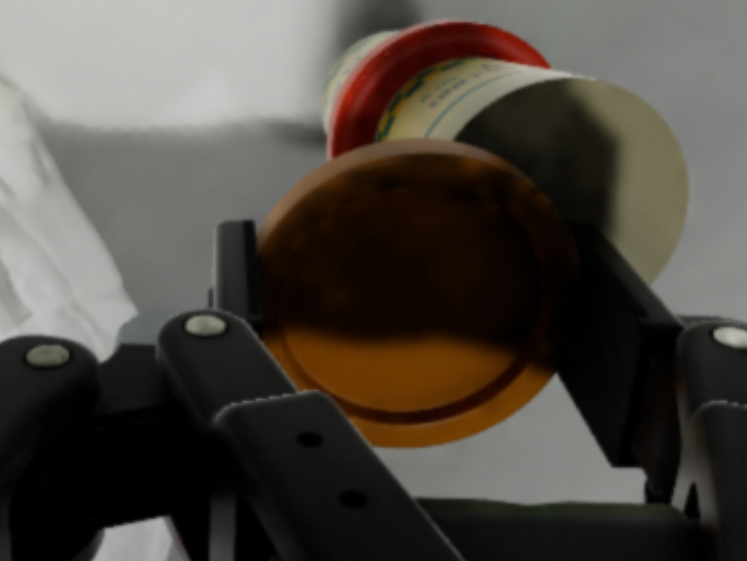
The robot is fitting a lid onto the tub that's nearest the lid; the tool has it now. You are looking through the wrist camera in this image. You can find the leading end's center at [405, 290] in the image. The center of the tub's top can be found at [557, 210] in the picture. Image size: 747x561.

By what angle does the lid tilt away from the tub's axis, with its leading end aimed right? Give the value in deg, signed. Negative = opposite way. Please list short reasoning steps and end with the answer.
Leading end at [405, 290]
10 mm back along its center line: [417, 322]
If it were straight, that would be at [422, 314]
The difference has a component of 4.6 px left
At about 6.69 px/mm, that's 4.6 / 6.69 = 0.7 mm
Its rear end leans asin(0.7 / 10) = 4° that way, so its leading end points right
=> 4
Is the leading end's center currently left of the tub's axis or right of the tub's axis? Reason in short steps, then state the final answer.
Leading end at [405, 290], tub at [557, 210]
Gap along the axis ≈ 6.5 mm
Pushed straight on, it lands at [395, 277]
Its miss has a component of 155.7 px left
Scale that way ≈ 6.1 px/mm
Offset = 155.7 / 6.1 = 25.5 mm
=> Left
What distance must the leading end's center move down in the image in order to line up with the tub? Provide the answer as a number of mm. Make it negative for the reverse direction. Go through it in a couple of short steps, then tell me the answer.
Leading end at [405, 290], tub at [557, 210]
Gap along the axis ≈ 6.5 mm
Pushed straight on, it lands at [395, 277]
Its miss has a component of 65.3 px down in the image
Scale that way ≈ 5.91 px/mm
Offset = 65.3 / 5.91 = 11.0 mm
=> -11.0
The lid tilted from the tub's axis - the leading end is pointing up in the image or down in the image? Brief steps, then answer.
Leading end at [405, 290]
10 mm back along its center line: [417, 322]
If it were straight, that would be at [422, 314]
The difference has a component of 8.5 px down in the image
At about 6.32 px/mm, that's 8.5 / 6.32 = 1.3 mm
Its rear end leans asin(1.3 / 10) = 7° that way, so its leading end points up in the image
=> Up
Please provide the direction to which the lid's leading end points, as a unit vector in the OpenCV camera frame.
[0.04, -0.41, 0.91]
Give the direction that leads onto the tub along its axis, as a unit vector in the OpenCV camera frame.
[-0.03, -0.28, 0.96]
